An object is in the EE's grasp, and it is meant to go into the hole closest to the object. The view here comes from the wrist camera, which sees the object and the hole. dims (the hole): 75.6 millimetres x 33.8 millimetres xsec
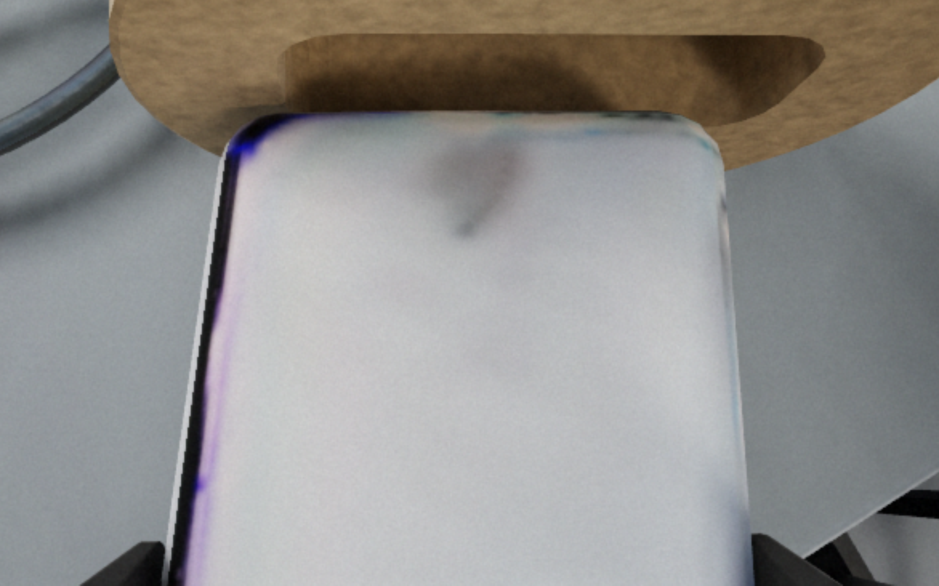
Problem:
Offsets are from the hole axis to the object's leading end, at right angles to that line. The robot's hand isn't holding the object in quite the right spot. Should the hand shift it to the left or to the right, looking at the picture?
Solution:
It should shift it to the right.

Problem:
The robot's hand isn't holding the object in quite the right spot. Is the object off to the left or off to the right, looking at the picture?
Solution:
It's off to the left.

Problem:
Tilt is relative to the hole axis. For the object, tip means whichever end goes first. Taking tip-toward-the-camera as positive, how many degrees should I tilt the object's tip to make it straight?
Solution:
8 degrees

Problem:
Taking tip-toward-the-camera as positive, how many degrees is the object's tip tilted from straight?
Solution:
-8 degrees

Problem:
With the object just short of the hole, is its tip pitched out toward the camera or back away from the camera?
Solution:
Back away from the camera

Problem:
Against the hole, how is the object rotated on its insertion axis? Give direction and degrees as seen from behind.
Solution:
Anticlockwise 9°

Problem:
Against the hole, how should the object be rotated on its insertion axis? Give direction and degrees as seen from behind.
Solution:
Clockwise 9°

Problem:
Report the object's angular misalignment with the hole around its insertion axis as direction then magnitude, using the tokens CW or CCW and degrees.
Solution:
CCW 9

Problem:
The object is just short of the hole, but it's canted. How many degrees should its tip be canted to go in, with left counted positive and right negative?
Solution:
+4°

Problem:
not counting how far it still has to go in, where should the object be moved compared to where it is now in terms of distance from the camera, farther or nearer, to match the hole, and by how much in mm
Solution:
nearer, 8.3 mm

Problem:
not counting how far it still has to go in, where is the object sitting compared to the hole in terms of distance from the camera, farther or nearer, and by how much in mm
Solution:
farther, 8.3 mm

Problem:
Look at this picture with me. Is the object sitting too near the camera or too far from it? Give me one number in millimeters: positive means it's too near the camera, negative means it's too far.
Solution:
-8.3 mm
